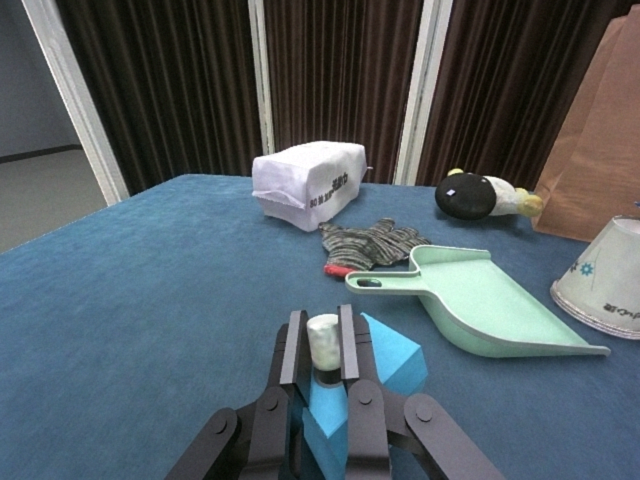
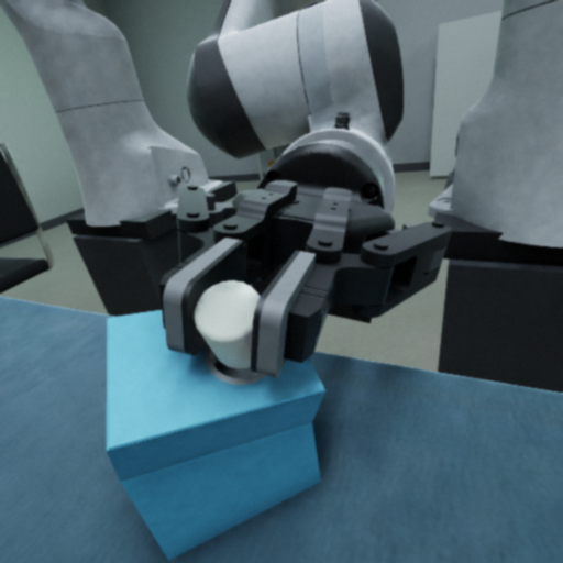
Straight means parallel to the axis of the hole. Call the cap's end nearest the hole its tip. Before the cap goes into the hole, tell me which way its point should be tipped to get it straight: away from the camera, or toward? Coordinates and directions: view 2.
Toward
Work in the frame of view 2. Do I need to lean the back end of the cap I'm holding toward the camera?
No.
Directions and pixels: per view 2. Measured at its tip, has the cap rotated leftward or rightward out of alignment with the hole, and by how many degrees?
Rightward, 13°
